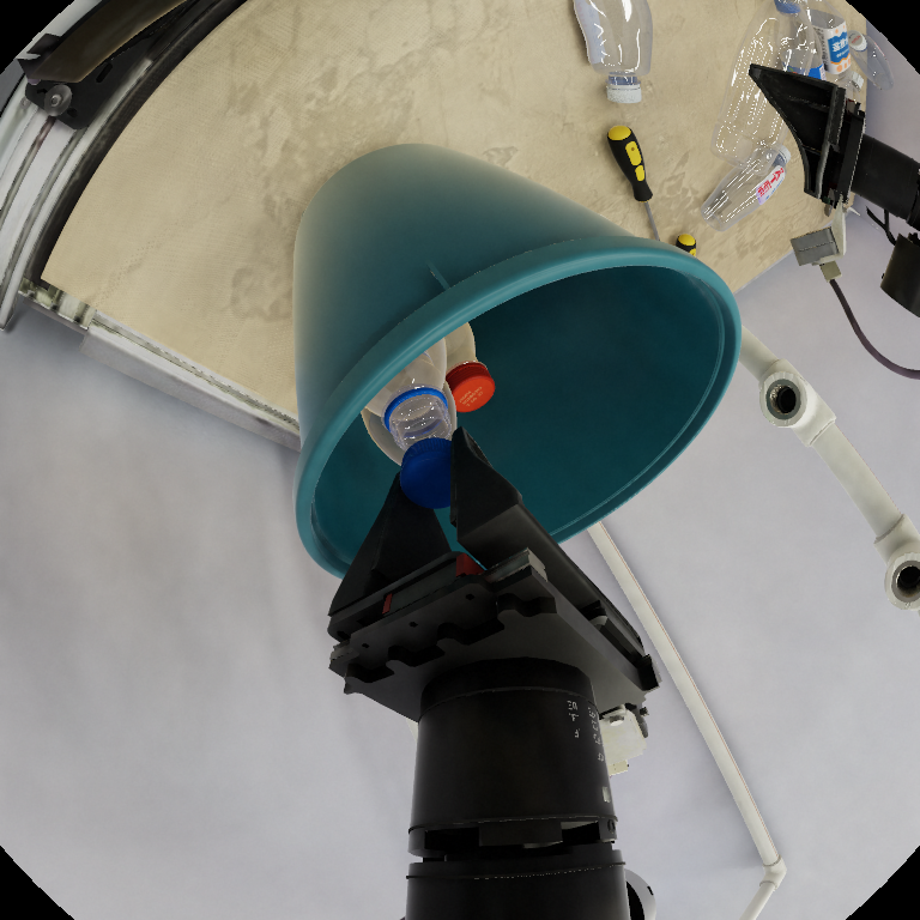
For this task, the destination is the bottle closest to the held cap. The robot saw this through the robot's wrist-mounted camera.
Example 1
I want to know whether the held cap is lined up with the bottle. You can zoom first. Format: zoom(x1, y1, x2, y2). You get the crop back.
zoom(360, 380, 480, 500)
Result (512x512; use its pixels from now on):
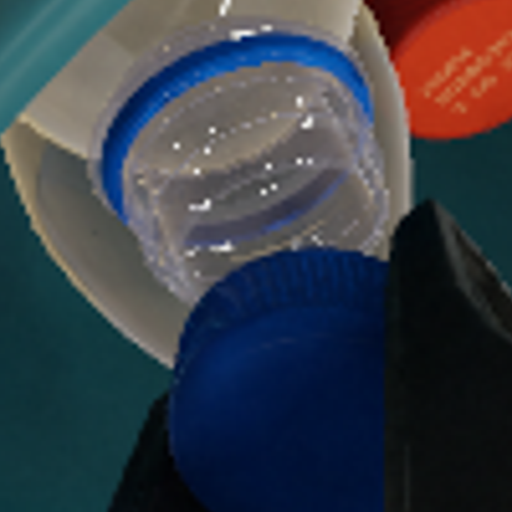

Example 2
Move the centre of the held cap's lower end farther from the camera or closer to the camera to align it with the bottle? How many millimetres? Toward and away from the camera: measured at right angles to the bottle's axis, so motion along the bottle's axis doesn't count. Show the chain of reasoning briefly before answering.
Leading end at [322, 371], bottle at [279, 241]
Gap along the axis ≈ 11.4 mm
Pushed straight on, it lands at [286, 288]
Its miss has a component of 45.9 px farther from the camera
Scale that way ≈ 5.45 px/mm
Offset = 45.9 / 5.45 = 8.4 mm
Answer: closer, 8.4 mm

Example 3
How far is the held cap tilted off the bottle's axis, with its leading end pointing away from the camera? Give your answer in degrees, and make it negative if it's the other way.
26

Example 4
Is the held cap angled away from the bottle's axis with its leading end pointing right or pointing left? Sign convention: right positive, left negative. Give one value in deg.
16

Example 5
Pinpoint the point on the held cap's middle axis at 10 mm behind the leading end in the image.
[317, 428]

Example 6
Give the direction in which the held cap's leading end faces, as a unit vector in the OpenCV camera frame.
[0.00, -0.56, 0.83]

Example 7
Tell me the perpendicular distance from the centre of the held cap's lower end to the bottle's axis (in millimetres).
8.5 mm
